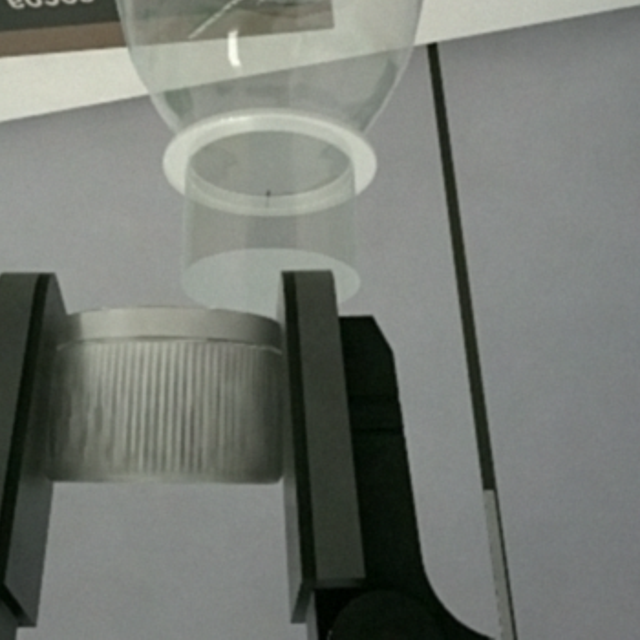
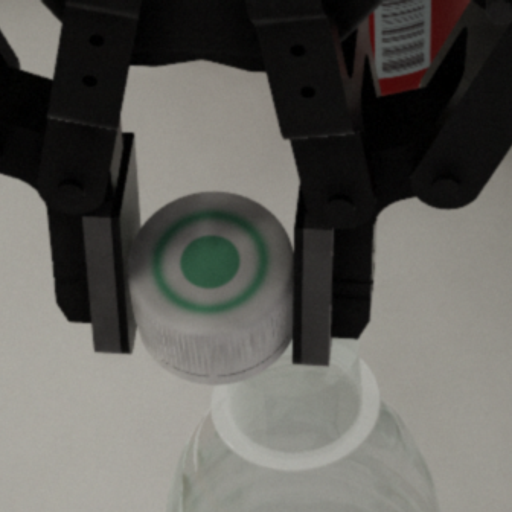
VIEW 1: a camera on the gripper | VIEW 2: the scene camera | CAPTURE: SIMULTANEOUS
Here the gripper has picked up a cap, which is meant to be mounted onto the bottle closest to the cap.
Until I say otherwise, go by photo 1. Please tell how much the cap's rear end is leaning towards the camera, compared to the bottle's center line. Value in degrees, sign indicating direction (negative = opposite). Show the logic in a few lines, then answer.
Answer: Leading end at (170,324)
10 mm back along its center line: (167,402)
If it were straight, that would be at (166,400)
The difference has a component of 3.7 px farther from the camera
At about 2.13 px/mm, that's 3.7 / 2.13 = 1.7 mm
Its rear end leans asin(1.7 / 10) = 10° that way, so its leading end points closer to the camera
Answer: -10
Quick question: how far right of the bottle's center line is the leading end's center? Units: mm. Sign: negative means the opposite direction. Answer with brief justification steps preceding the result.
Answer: Leading end at (170,324), bottle at (270,285)
Gap along the axis ≈ 6.3 mm
Pushed straight on, it lands at (173,280)
Its miss has a component of 96.8 px left
Scale that way ≈ 7.14 px/mm
Offset = 96.8 / 7.14 = 13.6 mm
Answer: -13.6
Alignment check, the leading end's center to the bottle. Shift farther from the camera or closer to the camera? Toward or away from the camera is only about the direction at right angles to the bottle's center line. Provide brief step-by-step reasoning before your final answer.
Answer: Photo 1: leading end at (170,324), bottle at (270,285)
Photo 2: leading end at (217,313), bottle at (291,342)
Let g be the gap along the axis, d the offset away from photo 1's camera, and s the offset to the right in photo 1
s ≈ -13.5 mm
In photo 1 it looks 5.2 mm out along the axis: 0.93 g + 0.37 d + 0.02 s = 5.2
In photo 2 it looks 6.2 mm out along the axis: 0.61 g - 0.78 d - 0.11 s = 6.2
Solving: g = 6.3 mm, d = -1.1 mm
Answer: Farther
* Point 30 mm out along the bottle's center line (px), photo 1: (272,520)
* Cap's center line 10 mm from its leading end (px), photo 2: (214,287)
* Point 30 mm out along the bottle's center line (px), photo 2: (285,239)
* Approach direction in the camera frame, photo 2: [0.07, 0.57, 0.82]
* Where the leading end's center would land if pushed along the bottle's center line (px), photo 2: (219,333)
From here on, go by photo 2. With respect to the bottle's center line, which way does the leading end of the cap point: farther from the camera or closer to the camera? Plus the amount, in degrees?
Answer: 10° farther
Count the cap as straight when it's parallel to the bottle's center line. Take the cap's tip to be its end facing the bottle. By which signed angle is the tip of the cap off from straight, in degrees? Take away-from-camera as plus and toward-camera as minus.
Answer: +10°
